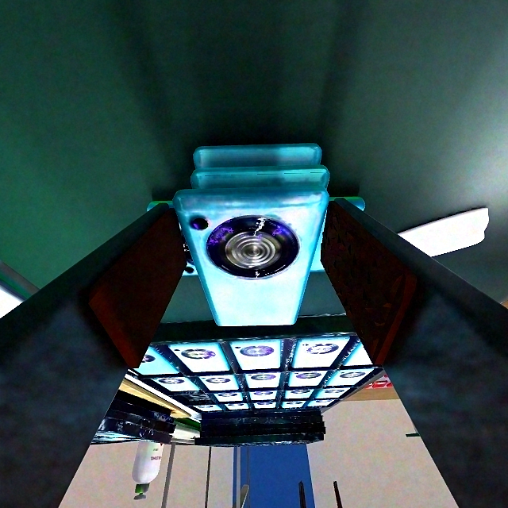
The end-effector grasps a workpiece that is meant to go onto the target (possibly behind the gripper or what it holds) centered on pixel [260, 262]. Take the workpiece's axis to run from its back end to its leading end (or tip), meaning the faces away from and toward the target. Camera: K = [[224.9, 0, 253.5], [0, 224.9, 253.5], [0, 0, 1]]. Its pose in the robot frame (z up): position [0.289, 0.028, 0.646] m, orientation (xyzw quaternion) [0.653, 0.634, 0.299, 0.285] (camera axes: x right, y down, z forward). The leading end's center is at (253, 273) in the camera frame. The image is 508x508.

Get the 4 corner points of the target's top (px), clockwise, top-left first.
(190, 179), (330, 174), (296, 306), (223, 308)
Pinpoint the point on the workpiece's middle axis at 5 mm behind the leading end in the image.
(254, 281)
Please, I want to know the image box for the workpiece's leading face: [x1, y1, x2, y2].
[172, 183, 328, 318]
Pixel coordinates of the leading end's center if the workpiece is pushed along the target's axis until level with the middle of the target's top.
(253, 262)
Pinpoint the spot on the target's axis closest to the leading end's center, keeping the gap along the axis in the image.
(260, 273)
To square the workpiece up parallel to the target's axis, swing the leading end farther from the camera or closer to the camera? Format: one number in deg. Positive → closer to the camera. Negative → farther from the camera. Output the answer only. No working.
-0.1
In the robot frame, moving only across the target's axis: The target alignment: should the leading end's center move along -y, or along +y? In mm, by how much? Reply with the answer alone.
3.6 mm +y
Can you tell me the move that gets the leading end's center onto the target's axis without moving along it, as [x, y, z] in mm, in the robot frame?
[0.1, 3.6, 0.0]
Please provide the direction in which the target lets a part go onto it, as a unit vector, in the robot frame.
[0.00, 0.00, -1.00]
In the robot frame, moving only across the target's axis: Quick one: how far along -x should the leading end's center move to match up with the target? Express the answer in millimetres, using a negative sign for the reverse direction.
-0.1
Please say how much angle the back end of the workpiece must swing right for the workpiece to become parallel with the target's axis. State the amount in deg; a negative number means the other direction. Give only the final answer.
+1.0
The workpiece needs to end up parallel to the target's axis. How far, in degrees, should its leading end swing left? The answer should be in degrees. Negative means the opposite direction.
+1.0
